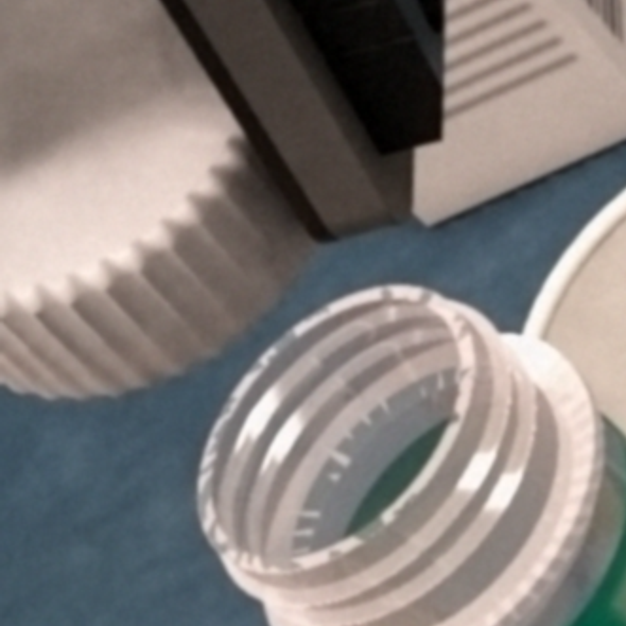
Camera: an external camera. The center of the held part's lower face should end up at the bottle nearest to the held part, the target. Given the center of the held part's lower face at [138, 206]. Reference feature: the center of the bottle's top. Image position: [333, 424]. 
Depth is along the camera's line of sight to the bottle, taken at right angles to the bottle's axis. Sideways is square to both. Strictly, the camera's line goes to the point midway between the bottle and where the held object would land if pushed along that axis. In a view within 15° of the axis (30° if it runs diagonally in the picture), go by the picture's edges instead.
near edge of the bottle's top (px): [416, 497]
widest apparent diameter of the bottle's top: 341 px
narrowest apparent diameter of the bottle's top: 210 px
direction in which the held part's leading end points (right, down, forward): [0.23, 0.52, 0.83]
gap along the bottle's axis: 31.6 mm
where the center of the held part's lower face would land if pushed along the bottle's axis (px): [369, 407]
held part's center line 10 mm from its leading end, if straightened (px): [55, 134]
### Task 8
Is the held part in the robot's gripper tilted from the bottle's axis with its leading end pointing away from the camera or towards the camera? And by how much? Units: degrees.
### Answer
away, 13°
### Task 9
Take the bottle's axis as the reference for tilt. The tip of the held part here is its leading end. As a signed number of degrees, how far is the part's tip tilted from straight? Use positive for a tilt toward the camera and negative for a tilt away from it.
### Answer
-13°
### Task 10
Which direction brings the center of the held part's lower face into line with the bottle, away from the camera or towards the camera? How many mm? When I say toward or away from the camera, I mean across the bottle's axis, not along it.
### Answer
away, 2.3 mm
